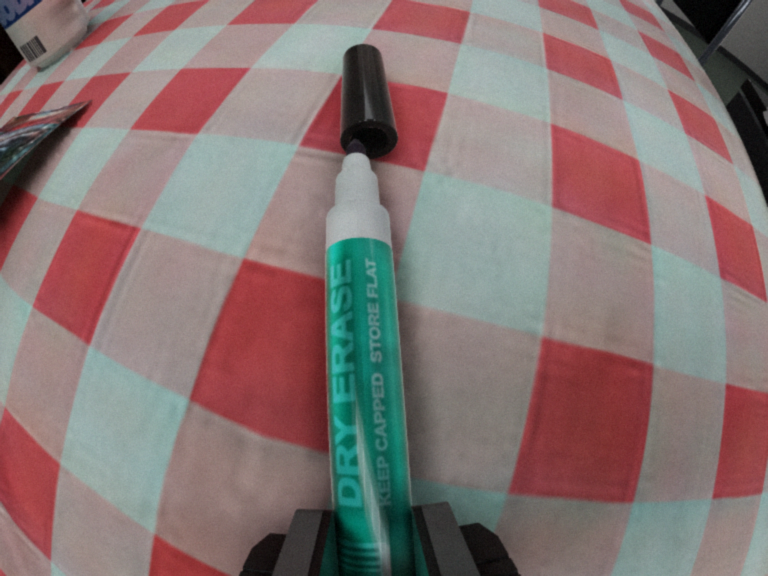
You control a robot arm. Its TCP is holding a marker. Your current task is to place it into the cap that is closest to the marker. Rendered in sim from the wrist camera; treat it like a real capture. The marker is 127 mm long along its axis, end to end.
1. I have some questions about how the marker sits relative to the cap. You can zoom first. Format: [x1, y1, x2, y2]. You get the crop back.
[290, 90, 430, 230]
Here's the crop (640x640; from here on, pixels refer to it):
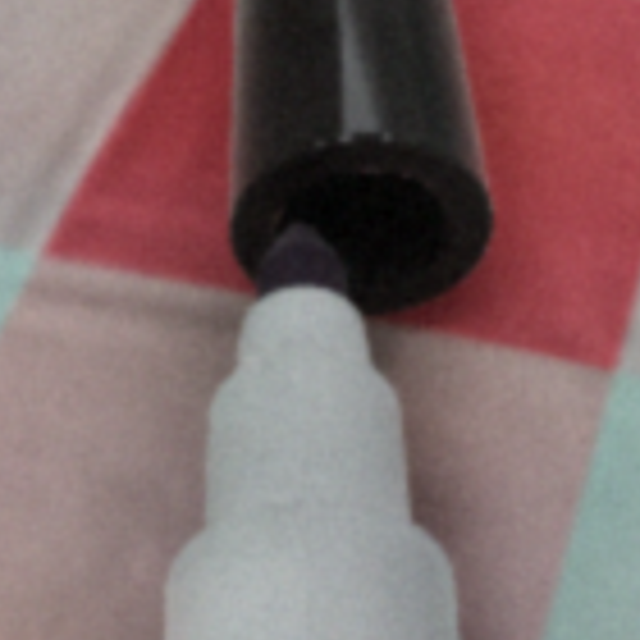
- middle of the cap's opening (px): (362, 235)
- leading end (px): (300, 229)
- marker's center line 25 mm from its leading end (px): (309, 561)
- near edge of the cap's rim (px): (359, 172)
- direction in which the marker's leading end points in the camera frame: [-0.06, -0.92, 0.38]
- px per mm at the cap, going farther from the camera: 10.9
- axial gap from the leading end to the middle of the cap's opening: 1 mm
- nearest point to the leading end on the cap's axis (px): (362, 246)
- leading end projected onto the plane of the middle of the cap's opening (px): (299, 218)
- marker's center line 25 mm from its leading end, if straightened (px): (317, 572)
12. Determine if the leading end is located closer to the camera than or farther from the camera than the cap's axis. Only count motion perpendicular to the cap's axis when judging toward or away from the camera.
closer
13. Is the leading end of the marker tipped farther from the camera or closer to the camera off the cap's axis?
farther
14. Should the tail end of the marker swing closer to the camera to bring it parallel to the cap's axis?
no
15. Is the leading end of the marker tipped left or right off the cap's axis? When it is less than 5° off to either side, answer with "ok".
ok
